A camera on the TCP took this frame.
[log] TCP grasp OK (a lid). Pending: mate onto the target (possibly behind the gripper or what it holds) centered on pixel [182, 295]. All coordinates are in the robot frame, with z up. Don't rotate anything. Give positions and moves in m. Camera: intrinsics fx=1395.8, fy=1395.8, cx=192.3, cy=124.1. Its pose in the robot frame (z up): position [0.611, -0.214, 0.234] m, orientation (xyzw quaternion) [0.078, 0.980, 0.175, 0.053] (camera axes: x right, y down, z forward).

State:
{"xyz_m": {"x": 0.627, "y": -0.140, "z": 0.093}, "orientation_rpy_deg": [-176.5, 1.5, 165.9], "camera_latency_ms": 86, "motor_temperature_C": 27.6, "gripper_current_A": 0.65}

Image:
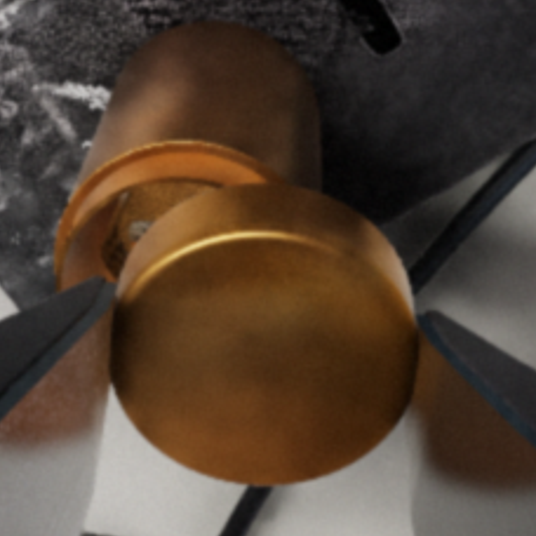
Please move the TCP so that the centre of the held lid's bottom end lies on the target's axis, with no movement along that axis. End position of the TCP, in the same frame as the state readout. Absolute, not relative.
{"x": 0.637, "y": -0.140, "z": 0.093}
